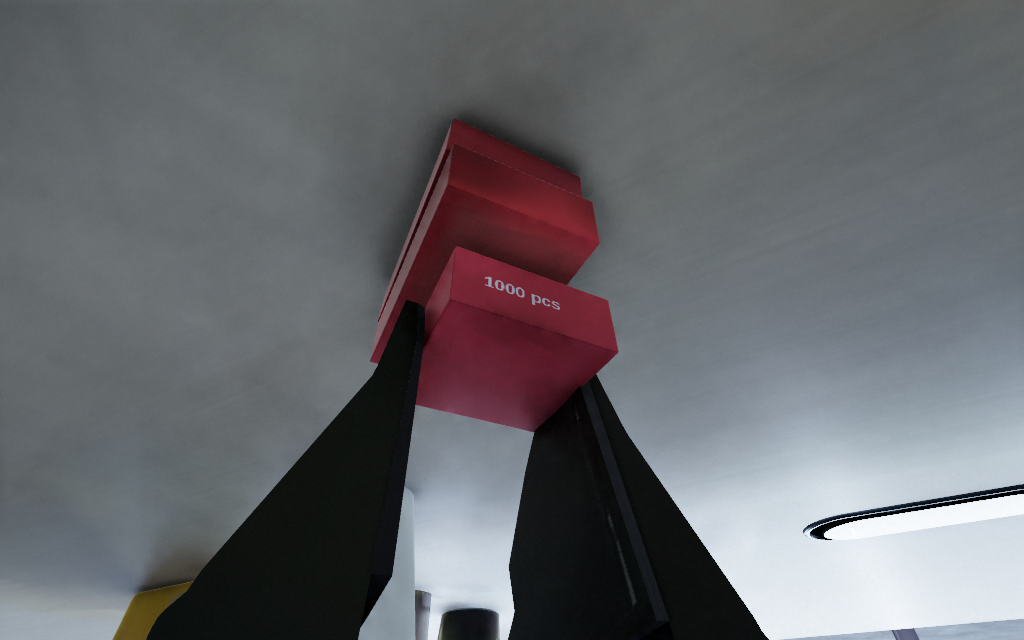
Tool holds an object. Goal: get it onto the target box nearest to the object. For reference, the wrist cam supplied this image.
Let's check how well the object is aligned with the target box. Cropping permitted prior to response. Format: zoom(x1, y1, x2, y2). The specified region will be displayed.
zoom(290, 10, 810, 530)
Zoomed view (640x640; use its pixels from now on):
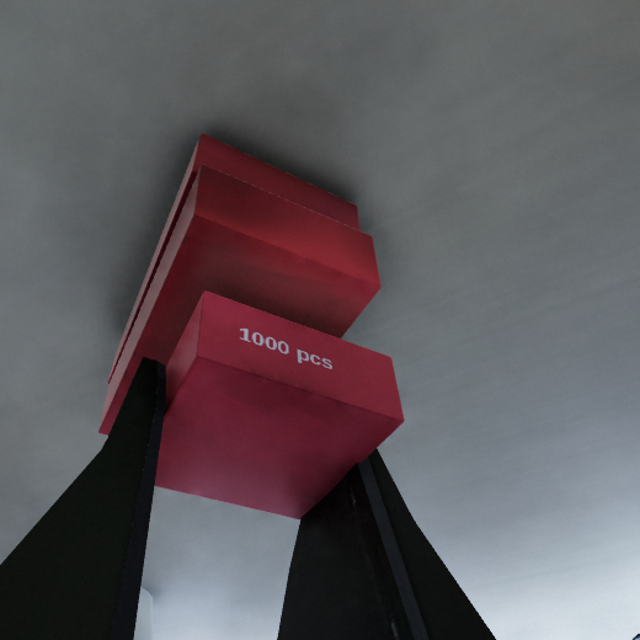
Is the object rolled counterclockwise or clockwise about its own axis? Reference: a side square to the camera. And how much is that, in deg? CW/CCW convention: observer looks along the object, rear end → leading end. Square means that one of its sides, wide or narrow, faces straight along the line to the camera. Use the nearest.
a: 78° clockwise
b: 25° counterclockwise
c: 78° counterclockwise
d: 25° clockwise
d
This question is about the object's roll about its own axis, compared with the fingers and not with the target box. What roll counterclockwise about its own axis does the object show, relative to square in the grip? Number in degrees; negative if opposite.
0
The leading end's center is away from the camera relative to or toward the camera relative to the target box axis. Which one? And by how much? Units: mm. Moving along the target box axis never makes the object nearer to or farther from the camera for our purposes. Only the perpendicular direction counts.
toward, 4 mm
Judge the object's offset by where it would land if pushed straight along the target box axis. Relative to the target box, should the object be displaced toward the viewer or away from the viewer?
Away from the viewer
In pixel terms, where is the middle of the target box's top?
(221,370)
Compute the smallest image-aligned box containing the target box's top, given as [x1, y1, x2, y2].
[96, 210, 383, 470]
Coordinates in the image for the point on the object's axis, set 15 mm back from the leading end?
(258,446)
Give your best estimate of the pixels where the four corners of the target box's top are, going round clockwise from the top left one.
(194,210), (383,287), (237,470), (96,434)
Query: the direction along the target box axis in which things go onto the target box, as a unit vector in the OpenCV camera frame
[-0.01, -0.74, 0.67]
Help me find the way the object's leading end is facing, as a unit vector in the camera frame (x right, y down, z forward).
[-0.01, -0.74, 0.67]
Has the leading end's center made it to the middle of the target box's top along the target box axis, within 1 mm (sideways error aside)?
no
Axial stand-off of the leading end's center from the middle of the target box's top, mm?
9 mm
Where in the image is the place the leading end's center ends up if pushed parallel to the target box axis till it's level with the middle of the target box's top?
(259,358)
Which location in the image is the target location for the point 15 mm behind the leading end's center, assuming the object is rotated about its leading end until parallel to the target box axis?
(258,446)
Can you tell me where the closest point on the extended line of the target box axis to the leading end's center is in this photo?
(219,400)
